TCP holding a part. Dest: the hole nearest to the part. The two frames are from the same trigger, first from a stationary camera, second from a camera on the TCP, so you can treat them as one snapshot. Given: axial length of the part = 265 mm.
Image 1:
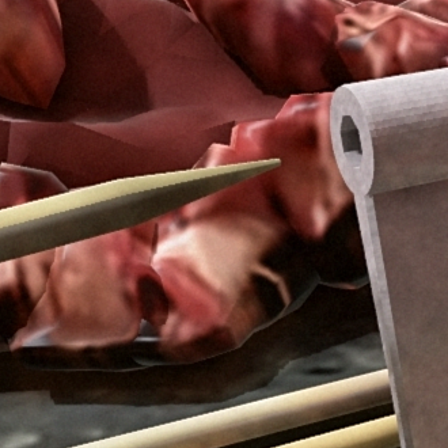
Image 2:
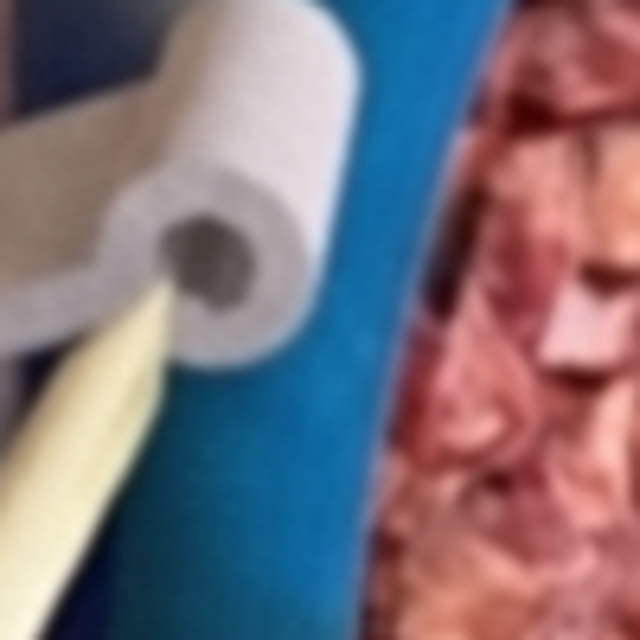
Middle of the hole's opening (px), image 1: (351, 141)
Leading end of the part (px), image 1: (279, 161)
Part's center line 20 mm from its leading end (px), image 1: (86, 213)
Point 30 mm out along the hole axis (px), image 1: (57, 195)
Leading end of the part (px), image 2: (165, 287)
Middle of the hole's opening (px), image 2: (205, 265)
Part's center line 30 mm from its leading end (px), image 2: (42, 505)
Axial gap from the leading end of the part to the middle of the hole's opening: 7.5 mm
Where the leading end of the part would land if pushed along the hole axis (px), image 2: (180, 242)
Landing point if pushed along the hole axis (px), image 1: (347, 149)

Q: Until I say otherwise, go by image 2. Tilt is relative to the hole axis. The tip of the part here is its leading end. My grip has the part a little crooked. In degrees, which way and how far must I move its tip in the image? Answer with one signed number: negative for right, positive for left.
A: 4°

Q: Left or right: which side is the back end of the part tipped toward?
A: Left

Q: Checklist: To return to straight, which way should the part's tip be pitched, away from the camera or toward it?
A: The tip should be pitched 2° away from the camera.

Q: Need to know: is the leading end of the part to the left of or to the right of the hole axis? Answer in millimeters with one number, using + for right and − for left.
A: -1.6

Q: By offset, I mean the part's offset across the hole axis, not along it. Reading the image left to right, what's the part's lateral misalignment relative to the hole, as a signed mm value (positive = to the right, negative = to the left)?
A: -1.6 mm

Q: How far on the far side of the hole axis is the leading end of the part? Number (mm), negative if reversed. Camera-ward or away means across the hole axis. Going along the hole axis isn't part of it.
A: -0.7

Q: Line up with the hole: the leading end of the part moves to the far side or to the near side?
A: Far side

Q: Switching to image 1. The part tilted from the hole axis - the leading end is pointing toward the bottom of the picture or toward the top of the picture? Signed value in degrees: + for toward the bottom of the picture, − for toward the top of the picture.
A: -4

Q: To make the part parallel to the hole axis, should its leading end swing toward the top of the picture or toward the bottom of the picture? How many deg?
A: Down, 4°
